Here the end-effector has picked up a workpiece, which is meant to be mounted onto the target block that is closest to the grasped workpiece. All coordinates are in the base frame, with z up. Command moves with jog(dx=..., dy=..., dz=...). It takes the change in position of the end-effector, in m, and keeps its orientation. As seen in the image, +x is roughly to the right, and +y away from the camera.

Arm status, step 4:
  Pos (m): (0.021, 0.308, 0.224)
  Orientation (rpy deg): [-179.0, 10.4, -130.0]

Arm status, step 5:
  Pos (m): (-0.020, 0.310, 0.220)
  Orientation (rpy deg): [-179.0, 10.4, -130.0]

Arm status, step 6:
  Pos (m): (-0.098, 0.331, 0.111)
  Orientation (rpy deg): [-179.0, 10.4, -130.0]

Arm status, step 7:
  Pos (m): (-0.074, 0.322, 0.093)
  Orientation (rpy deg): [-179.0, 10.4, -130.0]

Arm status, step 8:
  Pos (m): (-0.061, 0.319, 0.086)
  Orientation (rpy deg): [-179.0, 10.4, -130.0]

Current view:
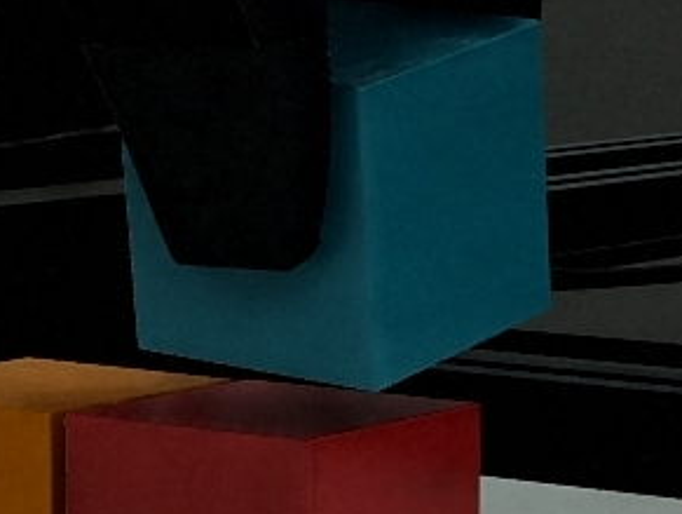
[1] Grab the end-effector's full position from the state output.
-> (-0.061, 0.319, 0.086)

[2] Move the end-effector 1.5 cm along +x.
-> jog(dx=0.015, dy=0.000, dz=0.000)

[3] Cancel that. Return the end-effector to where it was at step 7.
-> jog(dx=-0.013, dy=0.003, dz=0.007)
